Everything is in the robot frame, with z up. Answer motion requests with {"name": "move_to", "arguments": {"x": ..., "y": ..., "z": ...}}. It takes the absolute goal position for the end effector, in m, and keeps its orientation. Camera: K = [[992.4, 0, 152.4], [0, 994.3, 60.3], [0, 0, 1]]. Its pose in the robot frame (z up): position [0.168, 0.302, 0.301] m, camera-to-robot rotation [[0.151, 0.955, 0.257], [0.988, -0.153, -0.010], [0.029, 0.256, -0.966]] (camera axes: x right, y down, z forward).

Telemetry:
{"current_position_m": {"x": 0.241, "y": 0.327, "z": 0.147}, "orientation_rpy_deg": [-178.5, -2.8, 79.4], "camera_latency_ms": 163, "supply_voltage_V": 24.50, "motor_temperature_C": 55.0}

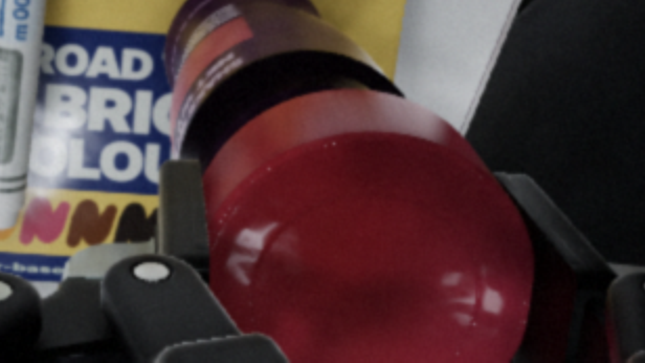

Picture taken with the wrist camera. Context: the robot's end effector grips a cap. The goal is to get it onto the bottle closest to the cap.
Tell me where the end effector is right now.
{"x": 0.241, "y": 0.327, "z": 0.147}
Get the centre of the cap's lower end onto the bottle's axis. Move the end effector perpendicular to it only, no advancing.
{"name": "move_to", "arguments": {"x": 0.244, "y": 0.327, "z": 0.147}}
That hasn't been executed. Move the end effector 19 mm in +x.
{"name": "move_to", "arguments": {"x": 0.260, "y": 0.327, "z": 0.147}}
